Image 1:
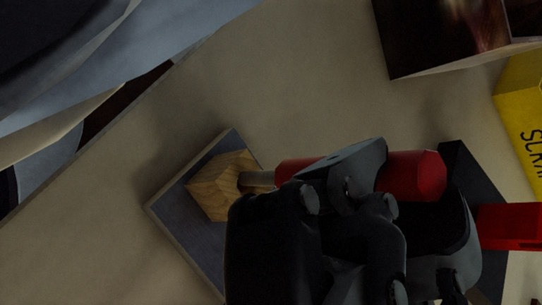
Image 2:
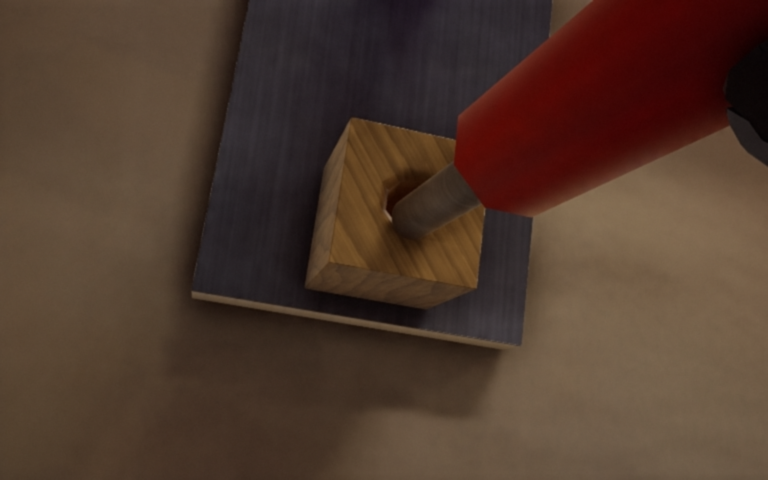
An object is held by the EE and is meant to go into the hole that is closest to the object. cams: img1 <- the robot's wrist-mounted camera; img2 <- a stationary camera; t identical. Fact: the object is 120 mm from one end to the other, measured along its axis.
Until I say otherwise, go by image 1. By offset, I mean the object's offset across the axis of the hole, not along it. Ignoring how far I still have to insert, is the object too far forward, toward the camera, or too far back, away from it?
It's too far forward.
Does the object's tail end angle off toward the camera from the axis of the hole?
Yes
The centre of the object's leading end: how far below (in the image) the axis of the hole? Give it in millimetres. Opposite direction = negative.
-3.4
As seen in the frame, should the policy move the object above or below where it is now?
Below
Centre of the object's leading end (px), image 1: (243, 178)
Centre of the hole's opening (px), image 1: (245, 184)
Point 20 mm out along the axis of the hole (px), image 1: (268, 181)
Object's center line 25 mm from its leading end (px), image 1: (269, 178)
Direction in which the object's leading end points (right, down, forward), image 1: [-0.60, 0.06, 0.80]
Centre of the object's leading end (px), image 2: (410, 219)
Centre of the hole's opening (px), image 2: (413, 202)
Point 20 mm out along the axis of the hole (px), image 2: (445, 173)
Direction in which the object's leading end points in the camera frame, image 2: [-0.33, 0.21, 0.92]
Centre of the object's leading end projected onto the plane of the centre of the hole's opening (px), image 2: (409, 220)
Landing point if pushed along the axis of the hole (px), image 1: (242, 178)
